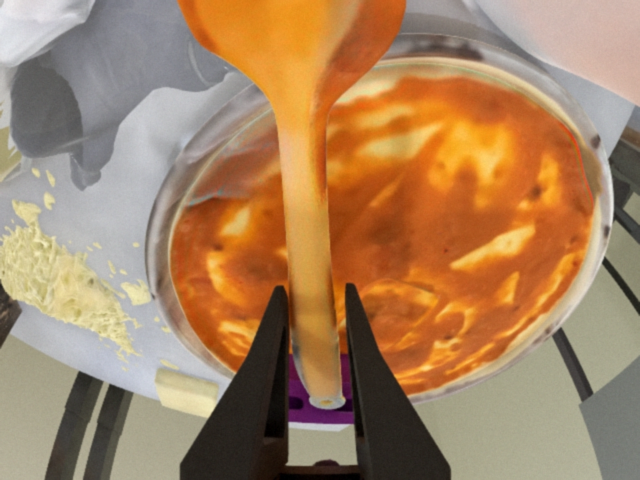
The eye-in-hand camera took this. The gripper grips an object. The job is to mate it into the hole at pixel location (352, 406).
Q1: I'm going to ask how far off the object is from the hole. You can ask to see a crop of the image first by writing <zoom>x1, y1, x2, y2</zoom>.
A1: <zoom>250, 300, 420, 470</zoom>
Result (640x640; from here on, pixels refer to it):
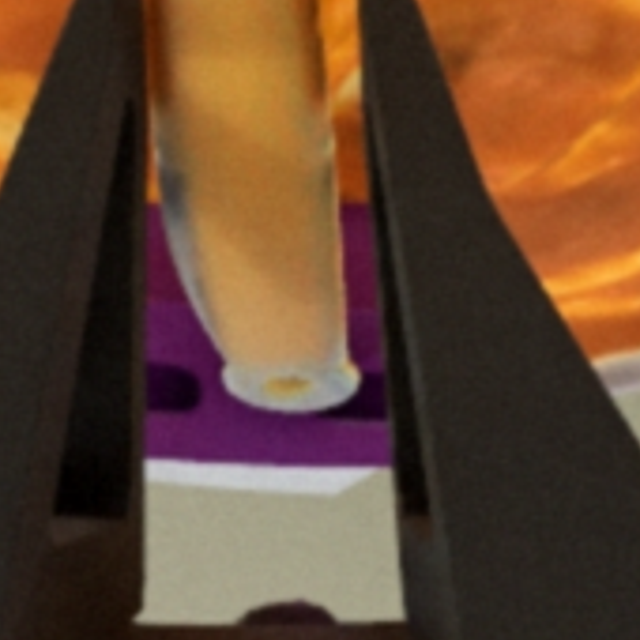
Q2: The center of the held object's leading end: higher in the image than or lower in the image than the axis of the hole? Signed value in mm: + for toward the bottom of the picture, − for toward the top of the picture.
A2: 0
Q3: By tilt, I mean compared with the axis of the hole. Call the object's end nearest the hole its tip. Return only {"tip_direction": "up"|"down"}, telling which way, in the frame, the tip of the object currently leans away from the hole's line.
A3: {"tip_direction": "down"}
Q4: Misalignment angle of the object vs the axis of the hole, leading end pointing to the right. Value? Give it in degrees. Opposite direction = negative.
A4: 6
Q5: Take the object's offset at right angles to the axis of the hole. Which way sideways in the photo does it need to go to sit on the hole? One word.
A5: right
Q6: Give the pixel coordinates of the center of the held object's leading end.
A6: (295,404)
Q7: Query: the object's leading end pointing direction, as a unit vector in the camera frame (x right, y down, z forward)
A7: [0.09, 0.84, 0.54]
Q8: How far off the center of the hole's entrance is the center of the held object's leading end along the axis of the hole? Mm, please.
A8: Unclear when looking along the axis: probably 0 to 12 mm. A look from the side would help.
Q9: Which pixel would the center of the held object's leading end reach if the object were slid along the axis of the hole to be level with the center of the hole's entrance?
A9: (294,403)
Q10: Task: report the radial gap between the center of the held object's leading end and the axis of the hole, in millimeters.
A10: 16 mm
